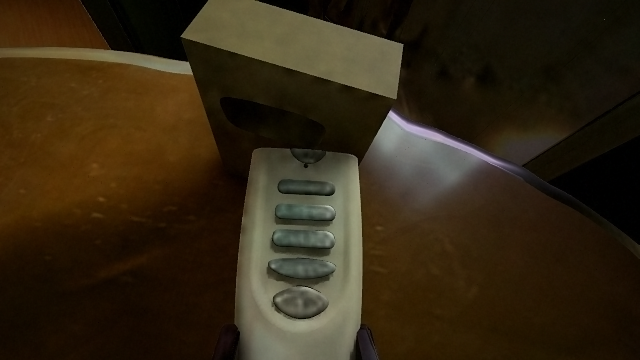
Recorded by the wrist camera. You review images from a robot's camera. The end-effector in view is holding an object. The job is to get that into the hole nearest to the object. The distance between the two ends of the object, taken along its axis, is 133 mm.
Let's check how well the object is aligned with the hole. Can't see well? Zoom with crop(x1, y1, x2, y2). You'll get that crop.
crop(130, 0, 490, 360)
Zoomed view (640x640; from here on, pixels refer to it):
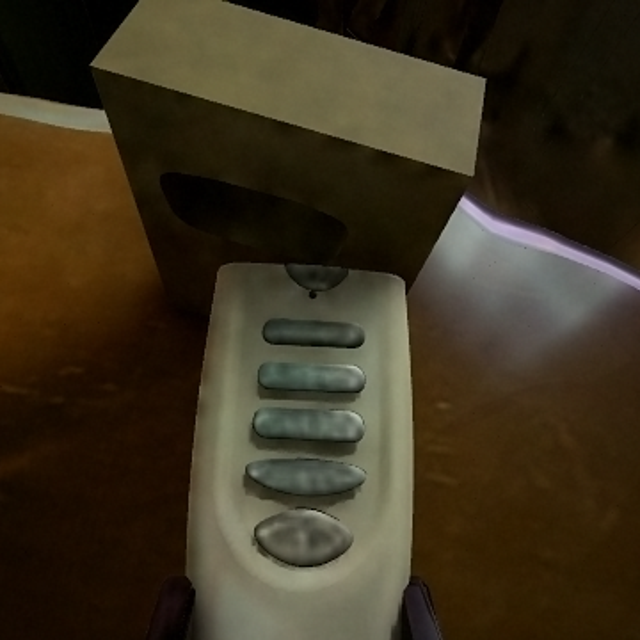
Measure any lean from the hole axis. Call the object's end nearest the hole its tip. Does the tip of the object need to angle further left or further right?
Further right
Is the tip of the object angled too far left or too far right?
Too far left
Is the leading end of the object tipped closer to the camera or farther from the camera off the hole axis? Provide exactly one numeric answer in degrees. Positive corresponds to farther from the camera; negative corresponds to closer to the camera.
-8.1
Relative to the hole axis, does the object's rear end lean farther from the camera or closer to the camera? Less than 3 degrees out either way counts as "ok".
Farther
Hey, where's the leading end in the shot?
(311, 278)
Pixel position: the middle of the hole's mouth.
(254, 221)
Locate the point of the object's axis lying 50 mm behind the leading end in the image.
(303, 473)
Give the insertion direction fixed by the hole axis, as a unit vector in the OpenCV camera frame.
[0.23, -0.85, 0.47]
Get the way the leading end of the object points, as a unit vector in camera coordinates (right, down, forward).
[0.02, -0.96, 0.29]
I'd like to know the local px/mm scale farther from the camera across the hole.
2.1
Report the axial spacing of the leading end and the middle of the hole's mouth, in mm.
13.2 mm
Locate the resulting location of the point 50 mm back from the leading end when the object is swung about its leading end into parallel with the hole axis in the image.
(254, 462)
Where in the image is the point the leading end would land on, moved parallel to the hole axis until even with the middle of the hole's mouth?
(323, 240)
